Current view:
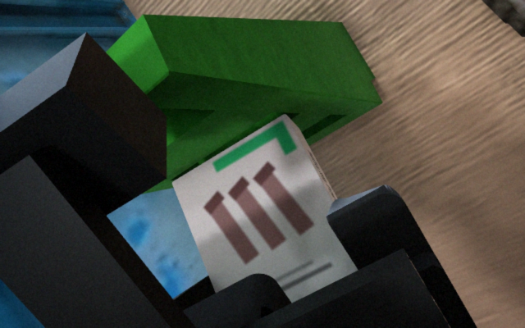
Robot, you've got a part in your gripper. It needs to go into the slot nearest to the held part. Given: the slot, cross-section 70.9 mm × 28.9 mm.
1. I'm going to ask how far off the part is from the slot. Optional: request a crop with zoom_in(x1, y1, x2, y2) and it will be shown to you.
zoom_in(140, 18, 450, 328)
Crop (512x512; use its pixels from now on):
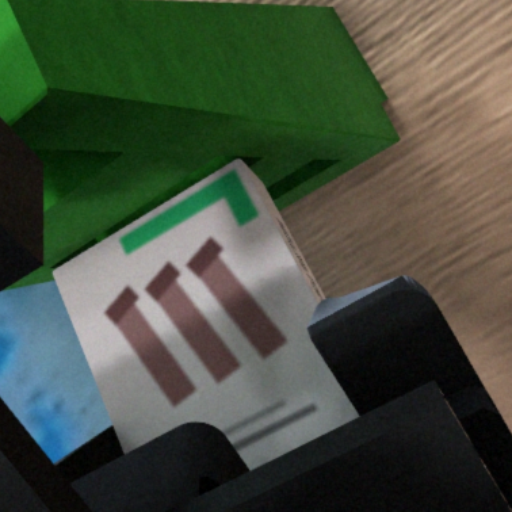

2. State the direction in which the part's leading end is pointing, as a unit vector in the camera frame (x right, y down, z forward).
[-0.42, -0.85, 0.33]

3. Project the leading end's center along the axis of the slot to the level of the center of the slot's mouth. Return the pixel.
(153, 214)

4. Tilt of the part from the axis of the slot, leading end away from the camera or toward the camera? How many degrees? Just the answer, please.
10° away

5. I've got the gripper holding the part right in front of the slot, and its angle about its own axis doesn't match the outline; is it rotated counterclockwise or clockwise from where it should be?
It's rotated 17° clockwise from where it should be.

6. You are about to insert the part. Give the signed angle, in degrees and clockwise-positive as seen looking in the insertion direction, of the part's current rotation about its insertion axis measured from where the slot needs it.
+17°

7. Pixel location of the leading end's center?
(158, 224)

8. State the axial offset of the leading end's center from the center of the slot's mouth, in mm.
3.7

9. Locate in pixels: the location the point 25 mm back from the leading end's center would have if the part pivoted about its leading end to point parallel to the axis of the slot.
(192, 297)

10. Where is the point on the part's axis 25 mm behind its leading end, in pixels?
(191, 295)

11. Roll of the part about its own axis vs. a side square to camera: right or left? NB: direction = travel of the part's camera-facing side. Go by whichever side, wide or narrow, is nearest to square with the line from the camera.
left

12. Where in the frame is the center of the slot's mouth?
(154, 214)

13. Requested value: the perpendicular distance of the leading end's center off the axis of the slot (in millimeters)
0.4
